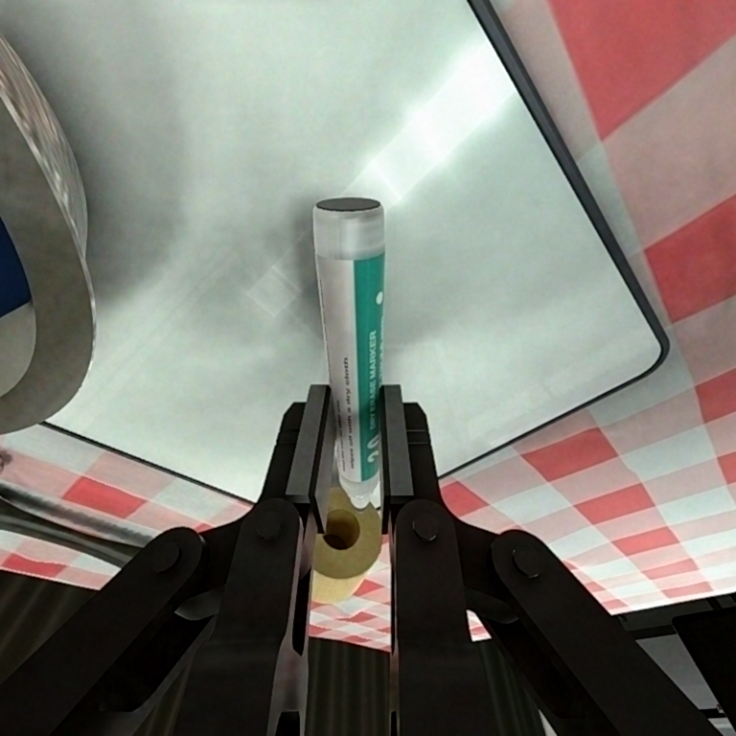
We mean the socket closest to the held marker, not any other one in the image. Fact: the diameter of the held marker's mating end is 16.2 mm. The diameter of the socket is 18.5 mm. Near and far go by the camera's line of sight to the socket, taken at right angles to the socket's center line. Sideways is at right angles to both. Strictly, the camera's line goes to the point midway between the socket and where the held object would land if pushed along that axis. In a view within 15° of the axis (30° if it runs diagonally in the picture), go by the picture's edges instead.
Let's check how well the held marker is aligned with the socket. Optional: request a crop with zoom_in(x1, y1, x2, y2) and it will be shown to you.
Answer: zoom_in(270, 420, 470, 620)
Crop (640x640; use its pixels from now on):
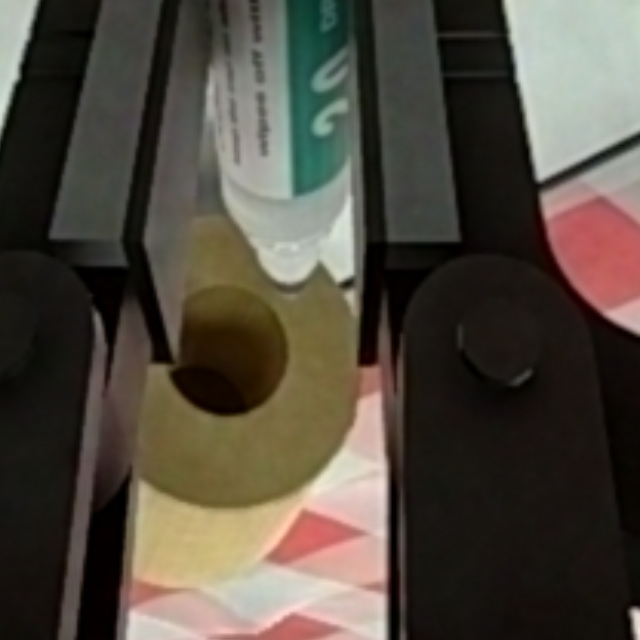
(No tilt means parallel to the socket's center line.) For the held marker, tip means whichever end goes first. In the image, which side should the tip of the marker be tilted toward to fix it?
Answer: Left
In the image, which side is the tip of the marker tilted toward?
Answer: Right
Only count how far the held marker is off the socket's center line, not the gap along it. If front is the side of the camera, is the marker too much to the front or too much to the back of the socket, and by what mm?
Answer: Too much to the back, 6.5 mm.
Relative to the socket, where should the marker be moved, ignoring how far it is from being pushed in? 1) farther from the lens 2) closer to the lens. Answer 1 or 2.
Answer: 2
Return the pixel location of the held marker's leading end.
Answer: [291, 293]
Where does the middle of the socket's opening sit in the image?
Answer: [226, 347]
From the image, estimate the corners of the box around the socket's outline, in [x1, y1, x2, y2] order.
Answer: [162, 285, 288, 416]
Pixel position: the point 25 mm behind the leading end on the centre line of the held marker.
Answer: [286, 191]
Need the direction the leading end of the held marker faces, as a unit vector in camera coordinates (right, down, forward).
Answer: [0.01, 0.80, 0.61]
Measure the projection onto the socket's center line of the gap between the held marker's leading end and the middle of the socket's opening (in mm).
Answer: 9.9
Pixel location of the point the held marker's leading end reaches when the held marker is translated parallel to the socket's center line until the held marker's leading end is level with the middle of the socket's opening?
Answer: [276, 324]
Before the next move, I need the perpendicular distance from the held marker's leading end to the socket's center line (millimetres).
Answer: 8.3
